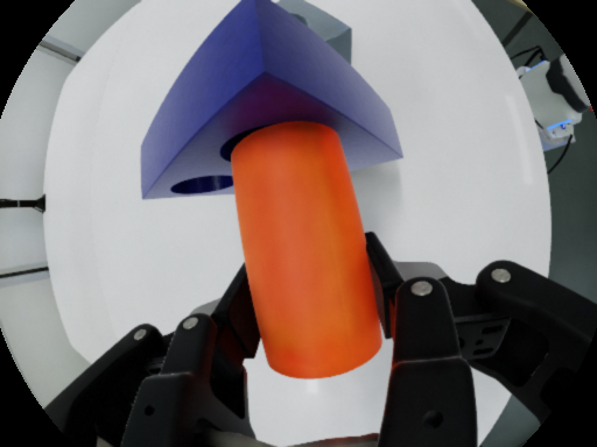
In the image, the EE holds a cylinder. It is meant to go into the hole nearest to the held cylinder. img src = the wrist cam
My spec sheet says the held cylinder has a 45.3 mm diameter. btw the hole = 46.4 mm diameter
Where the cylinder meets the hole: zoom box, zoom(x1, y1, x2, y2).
zoom(100, 40, 430, 370)
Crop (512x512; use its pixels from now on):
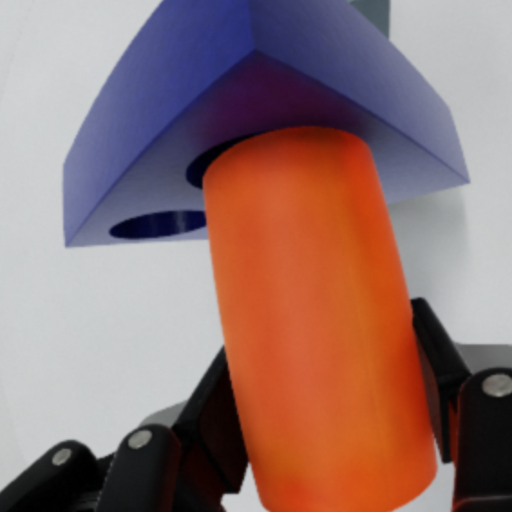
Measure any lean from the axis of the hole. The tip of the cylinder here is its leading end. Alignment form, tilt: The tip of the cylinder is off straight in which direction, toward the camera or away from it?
The tip is off straight by 9° away from the camera.
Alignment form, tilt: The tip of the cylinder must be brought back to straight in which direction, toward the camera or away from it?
The tip must be brought back 9° toward the camera.
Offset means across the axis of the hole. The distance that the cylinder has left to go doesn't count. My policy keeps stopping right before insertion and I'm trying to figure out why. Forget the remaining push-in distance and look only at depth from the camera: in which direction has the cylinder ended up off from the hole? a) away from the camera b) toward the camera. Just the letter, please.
b
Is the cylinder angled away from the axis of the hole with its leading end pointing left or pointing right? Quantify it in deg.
Left, 1°
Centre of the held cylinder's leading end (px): (288, 175)
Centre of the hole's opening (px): (270, 167)
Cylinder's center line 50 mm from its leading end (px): (325, 365)
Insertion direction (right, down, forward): [-0.17, -0.99, -0.01]
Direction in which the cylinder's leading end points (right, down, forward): [-0.19, -0.97, 0.14]
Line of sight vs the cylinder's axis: 63°
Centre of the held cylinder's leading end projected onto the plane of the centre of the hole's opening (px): (285, 161)
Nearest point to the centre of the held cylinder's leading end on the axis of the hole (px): (272, 180)
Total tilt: 9°
